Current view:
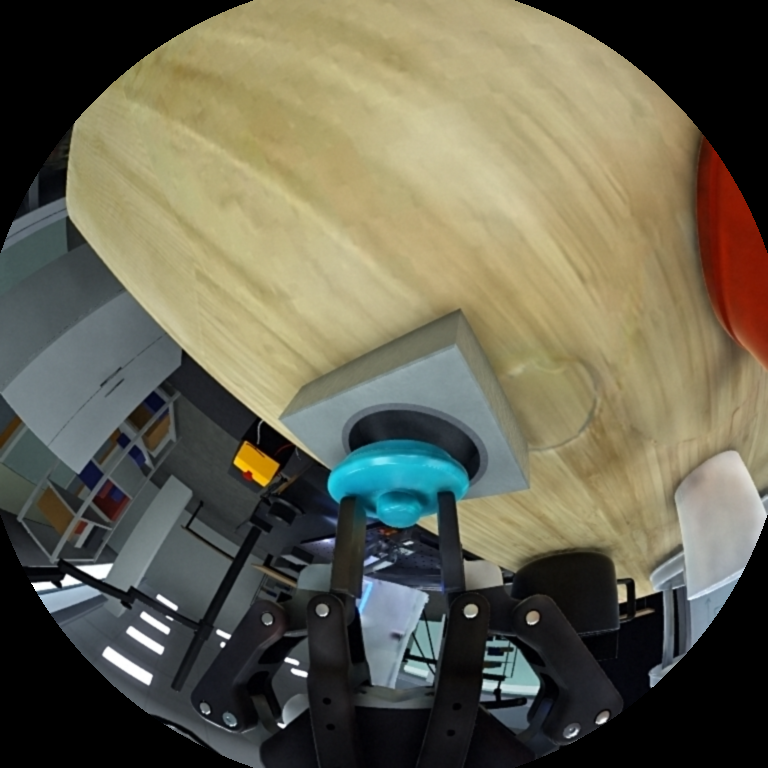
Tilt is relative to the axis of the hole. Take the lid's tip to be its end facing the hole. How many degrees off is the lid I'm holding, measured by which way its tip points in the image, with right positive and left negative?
-16°
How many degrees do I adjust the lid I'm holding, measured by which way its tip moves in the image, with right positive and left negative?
16°
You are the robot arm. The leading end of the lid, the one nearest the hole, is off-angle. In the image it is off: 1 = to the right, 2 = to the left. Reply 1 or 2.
2
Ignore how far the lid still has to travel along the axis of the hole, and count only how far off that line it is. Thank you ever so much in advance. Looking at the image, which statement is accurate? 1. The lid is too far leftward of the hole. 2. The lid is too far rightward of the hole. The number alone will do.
1
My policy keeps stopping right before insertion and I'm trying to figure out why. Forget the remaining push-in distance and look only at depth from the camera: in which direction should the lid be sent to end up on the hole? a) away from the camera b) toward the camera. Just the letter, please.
b
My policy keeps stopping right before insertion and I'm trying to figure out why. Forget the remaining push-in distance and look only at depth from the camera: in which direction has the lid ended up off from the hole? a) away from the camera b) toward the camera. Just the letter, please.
a
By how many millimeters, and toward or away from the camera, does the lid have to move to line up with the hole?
3 mm toward the camera.
